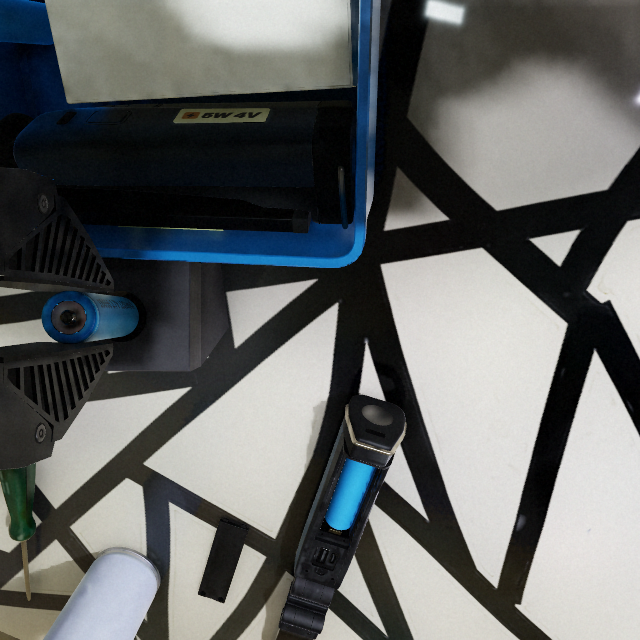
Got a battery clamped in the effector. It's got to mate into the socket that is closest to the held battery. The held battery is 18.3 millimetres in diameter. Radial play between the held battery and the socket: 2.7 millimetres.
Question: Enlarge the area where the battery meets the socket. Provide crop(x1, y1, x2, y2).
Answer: crop(30, 220, 180, 370)
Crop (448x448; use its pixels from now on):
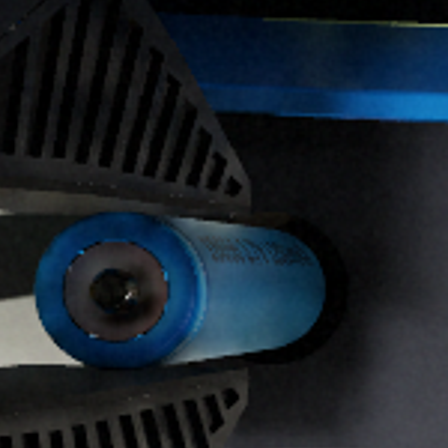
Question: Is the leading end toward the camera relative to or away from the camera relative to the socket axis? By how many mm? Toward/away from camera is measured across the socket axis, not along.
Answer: 0 mm
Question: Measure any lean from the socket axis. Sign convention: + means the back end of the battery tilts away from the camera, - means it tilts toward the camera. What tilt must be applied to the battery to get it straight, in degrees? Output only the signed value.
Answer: +4.4
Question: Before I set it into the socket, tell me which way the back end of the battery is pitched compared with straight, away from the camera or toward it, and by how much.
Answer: Toward the camera by 4.4°
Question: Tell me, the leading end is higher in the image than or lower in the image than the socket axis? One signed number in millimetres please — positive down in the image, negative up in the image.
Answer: 0
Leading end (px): (264, 288)
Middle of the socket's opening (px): (271, 288)
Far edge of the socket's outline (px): (193, 288)
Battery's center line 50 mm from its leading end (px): (162, 290)
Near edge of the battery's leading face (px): (326, 288)
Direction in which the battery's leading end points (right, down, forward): [-0.10, -0.01, 0.99]
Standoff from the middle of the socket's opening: 4 mm
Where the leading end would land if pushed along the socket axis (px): (273, 288)
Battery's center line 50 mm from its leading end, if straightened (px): (130, 289)
